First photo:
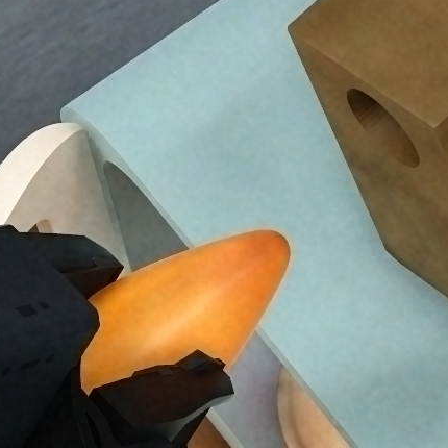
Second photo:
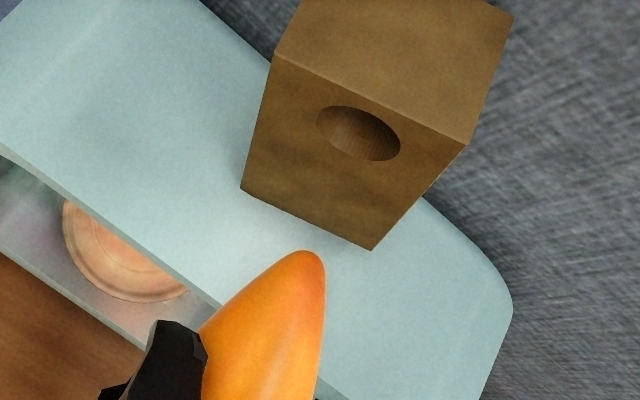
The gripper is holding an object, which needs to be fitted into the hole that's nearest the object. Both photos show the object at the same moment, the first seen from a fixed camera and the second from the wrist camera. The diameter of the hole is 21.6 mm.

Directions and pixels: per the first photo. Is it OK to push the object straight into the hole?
Not yet. Swing the object's back end 3° down in the image and 3° closer to the camera, pivoting on its leading end. Move the object 3.2 mm up in the image and 1.2 mm closer to the camera. Then slide it straight in.
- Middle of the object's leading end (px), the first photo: x=285, y=237
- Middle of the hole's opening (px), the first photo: x=382, y=128
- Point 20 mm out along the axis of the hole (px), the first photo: x=314, y=190
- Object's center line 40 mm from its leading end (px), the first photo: x=135, y=360
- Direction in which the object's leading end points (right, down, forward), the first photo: [0.76, -0.61, 0.24]
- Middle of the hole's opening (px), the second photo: x=357, y=134
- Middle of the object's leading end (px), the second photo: x=312, y=253
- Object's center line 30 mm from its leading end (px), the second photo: x=248, y=373
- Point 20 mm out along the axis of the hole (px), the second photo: x=326, y=204
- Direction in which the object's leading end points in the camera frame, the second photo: [0.44, -0.80, 0.41]
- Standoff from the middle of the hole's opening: 31.1 mm
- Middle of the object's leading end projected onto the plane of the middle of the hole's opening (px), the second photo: x=360, y=143
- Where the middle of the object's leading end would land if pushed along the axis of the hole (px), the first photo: x=392, y=140
